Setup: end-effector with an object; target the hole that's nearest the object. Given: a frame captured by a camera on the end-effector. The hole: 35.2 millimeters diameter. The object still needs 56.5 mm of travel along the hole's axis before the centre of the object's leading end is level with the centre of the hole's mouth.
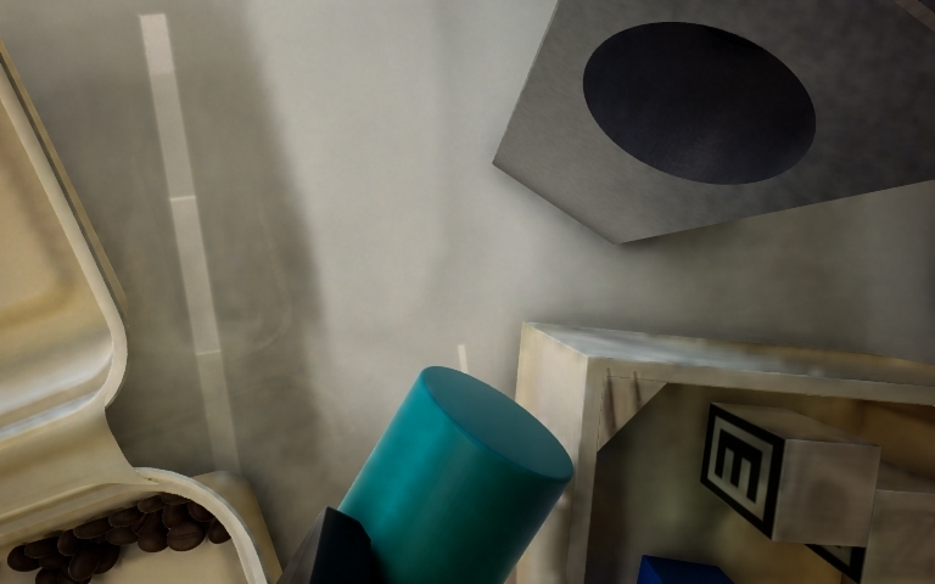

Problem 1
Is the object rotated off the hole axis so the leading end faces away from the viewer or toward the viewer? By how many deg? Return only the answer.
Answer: 4° toward
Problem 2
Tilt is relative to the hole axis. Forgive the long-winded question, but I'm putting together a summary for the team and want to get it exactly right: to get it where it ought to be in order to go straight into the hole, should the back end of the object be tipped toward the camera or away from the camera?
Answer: Toward
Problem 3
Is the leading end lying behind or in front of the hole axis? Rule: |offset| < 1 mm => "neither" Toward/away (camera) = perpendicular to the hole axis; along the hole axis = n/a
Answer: Behind
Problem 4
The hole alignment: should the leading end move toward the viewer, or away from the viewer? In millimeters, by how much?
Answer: 2.6 mm toward
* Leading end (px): [497, 414]
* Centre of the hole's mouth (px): [680, 118]
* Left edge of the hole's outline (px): [583, 75]
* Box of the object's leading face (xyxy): [420, 364, 575, 480]
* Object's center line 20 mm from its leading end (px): [436, 511]
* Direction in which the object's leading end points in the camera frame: [0.51, -0.86, -0.07]
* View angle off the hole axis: 56°
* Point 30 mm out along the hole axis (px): [580, 275]
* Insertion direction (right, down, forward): [0.54, -0.84, 0.00]
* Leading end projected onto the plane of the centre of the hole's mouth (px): [678, 129]
